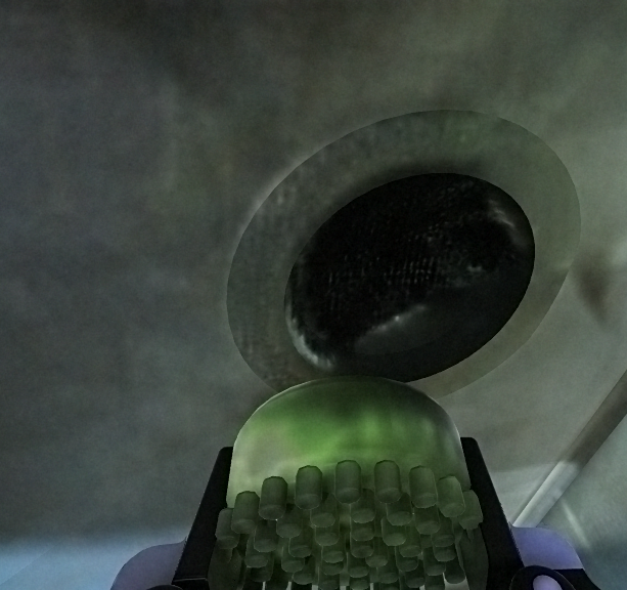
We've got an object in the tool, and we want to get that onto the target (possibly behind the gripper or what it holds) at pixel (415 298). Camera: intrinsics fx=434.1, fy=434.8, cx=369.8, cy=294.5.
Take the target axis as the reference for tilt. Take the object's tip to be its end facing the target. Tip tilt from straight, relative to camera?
4° away from the camera.
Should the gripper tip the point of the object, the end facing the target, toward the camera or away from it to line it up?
Toward the camera
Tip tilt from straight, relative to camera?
4° away from the camera.
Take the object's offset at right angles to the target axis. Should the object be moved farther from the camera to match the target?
No
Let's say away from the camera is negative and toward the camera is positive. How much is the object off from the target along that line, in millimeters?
-14 mm
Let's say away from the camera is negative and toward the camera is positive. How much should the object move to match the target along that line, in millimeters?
+14 mm
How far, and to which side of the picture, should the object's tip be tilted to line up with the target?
10° to the left
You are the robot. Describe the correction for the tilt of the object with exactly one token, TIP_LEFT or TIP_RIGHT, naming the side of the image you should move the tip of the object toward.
TIP_LEFT
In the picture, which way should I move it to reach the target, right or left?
right
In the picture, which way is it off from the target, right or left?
left
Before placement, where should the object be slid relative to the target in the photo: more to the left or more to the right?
It should be slid more to the right.
